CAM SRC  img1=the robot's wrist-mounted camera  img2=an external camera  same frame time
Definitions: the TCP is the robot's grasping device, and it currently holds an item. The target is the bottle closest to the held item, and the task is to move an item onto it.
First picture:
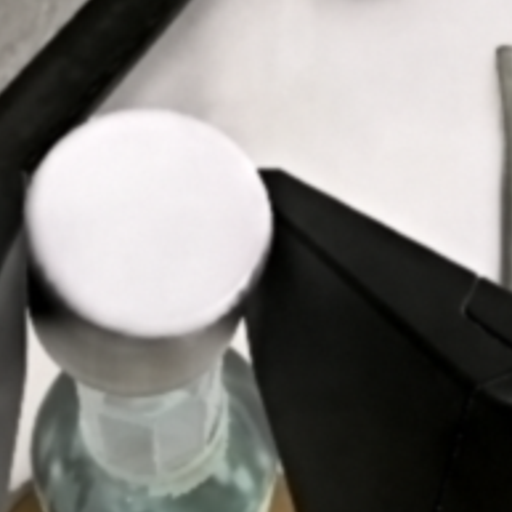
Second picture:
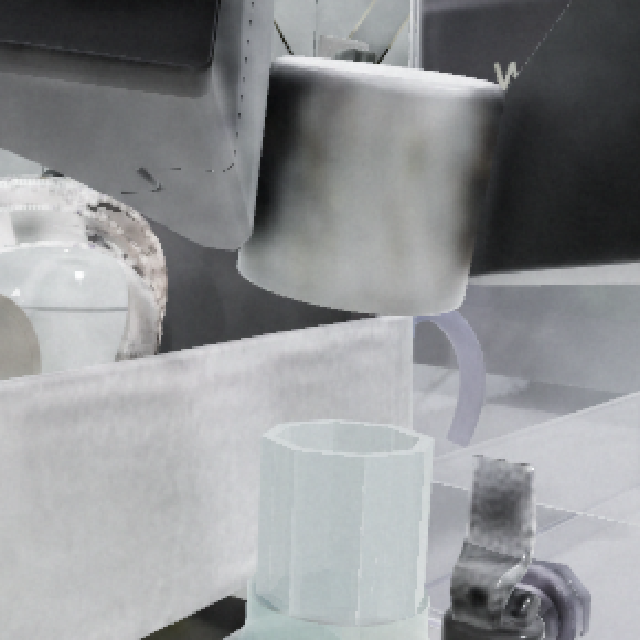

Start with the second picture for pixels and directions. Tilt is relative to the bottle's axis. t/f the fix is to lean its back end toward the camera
false
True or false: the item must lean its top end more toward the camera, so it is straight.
False
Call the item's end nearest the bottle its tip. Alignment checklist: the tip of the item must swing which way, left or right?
right
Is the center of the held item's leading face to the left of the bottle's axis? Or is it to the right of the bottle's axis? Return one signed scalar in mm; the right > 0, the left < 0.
-0.8
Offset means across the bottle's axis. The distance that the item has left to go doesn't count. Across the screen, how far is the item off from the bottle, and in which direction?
0.8 mm to the left
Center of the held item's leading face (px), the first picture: [134, 294]
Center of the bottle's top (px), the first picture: [147, 359]
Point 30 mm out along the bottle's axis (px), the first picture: [136, 223]
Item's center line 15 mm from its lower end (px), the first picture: [144, 240]
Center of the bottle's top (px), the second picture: [348, 436]
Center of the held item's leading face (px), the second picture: [348, 283]
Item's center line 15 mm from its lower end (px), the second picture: [375, 135]
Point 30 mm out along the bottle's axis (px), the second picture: [363, 144]
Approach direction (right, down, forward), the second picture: [-0.02, 0.98, 0.18]
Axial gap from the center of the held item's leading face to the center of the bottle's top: 16.1 mm
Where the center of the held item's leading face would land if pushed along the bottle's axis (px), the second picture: [340, 436]
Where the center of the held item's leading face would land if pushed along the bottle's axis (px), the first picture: [140, 359]
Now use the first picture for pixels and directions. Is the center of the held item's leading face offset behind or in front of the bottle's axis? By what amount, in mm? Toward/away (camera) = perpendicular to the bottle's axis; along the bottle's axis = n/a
0.1 mm behind
